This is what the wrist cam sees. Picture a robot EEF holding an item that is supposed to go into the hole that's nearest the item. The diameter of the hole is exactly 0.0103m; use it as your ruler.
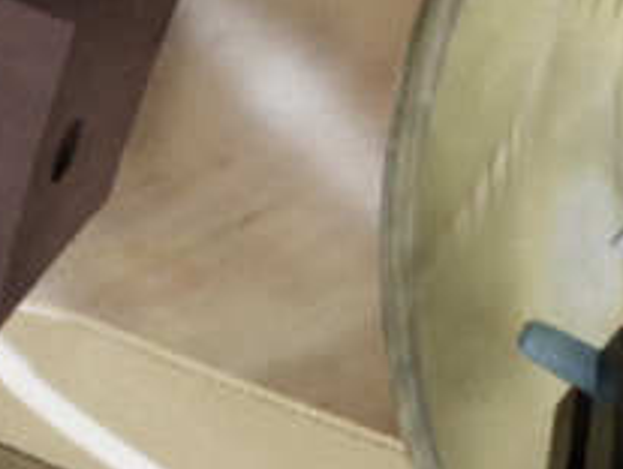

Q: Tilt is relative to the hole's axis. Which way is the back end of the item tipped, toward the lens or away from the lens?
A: Toward the lens
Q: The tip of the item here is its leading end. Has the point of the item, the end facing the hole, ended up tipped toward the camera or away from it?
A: Away from it
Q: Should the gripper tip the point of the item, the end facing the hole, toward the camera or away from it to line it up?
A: Toward the camera
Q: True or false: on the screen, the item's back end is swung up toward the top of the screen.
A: False
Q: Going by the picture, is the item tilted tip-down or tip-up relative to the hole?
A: tip-up
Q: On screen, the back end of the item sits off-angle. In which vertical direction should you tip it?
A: Up
